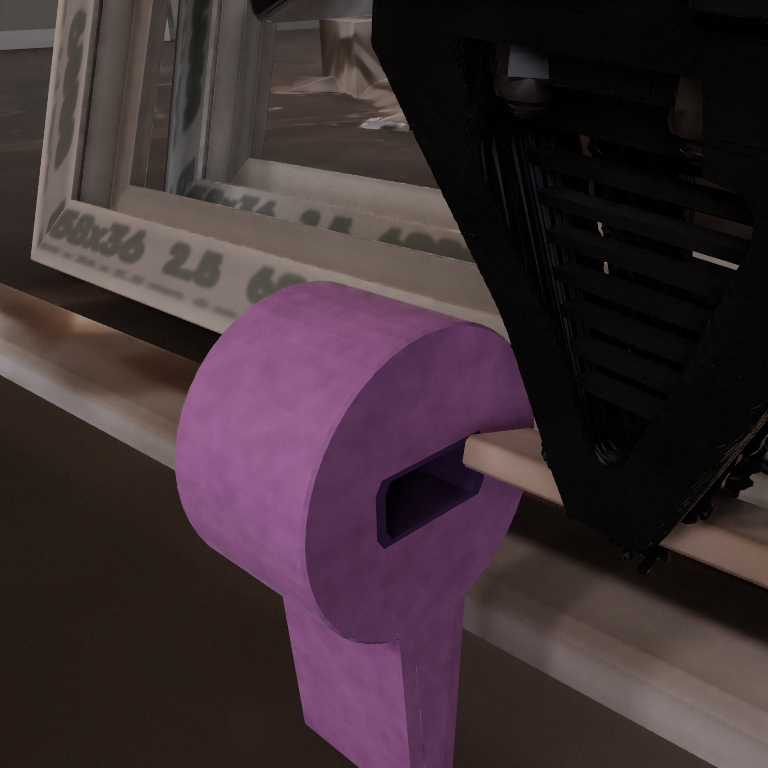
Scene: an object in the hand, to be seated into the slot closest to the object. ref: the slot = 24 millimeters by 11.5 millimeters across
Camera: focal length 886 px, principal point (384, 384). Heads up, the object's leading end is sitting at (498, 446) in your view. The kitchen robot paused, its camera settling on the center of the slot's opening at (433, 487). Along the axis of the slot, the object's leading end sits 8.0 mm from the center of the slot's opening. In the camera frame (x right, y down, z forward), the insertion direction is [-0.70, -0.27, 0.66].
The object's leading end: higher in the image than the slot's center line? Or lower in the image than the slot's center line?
higher

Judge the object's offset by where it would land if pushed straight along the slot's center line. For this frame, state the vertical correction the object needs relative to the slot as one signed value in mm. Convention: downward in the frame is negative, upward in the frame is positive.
-11.3 mm

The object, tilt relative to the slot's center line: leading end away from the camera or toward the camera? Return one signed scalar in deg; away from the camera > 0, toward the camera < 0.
4

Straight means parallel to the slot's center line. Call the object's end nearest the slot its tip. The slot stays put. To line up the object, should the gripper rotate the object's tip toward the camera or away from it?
Rotate the tip 4° toward the camera.

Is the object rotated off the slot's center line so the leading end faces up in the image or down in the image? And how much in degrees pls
down, 1 degree

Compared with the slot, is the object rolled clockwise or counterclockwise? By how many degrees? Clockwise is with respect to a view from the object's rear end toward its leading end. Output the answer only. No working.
clockwise, 15 degrees

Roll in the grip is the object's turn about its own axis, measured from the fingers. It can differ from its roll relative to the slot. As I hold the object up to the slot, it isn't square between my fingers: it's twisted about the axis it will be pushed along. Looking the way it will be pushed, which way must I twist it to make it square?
Counterclockwise

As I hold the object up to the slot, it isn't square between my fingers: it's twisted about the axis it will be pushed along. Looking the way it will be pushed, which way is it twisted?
Clockwise

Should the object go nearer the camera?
Yes

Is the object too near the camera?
No
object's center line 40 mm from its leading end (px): (709, 524)
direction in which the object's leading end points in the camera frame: [-0.67, -0.23, 0.70]
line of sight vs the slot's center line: 54 degrees
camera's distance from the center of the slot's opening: 16.1 cm
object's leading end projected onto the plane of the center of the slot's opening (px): (463, 432)
